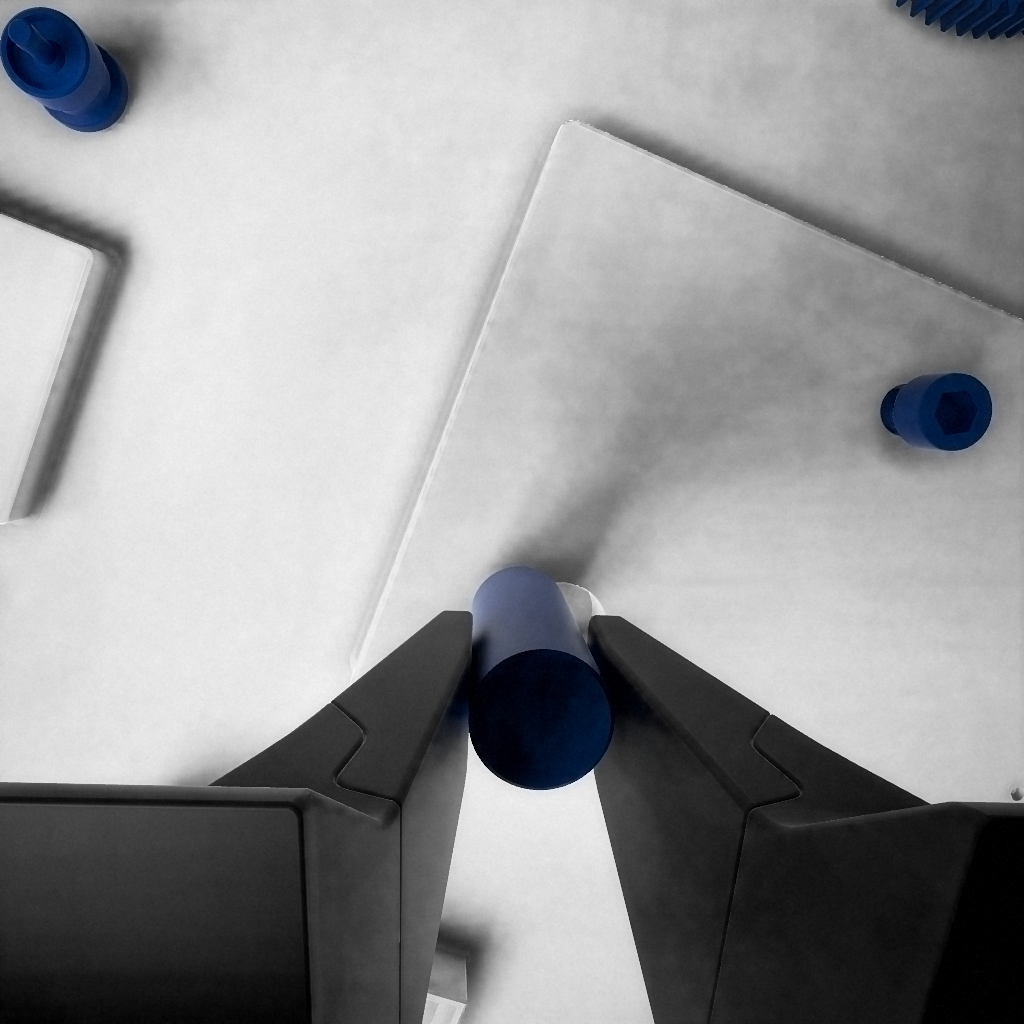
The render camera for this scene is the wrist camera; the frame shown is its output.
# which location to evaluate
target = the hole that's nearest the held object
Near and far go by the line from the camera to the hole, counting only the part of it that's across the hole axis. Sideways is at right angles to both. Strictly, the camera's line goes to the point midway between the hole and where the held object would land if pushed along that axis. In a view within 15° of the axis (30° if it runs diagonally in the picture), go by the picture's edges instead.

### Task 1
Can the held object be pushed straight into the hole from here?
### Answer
No. Move the held object 5.3 mm right and 7.6 mm farther from the camera. Then guide it straight in.
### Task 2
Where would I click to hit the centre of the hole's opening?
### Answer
(559, 629)
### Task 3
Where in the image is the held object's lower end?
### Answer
(518, 612)
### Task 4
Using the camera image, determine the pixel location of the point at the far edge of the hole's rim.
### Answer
(577, 670)
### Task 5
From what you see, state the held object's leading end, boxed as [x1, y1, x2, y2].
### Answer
[471, 565, 566, 658]
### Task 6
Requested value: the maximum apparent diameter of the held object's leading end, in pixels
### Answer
95
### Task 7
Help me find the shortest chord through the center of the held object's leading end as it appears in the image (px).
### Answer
92
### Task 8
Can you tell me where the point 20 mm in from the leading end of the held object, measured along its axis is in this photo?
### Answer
(525, 646)
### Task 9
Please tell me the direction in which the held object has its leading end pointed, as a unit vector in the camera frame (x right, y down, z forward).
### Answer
[-0.04, -0.12, 0.99]
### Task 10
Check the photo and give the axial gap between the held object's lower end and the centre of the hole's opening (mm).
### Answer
6.4
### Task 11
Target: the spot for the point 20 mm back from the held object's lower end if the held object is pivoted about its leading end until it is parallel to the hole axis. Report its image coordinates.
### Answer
(531, 648)
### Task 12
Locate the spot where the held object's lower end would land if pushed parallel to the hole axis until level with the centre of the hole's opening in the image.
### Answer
(515, 603)
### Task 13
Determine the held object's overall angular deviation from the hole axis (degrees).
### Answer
3
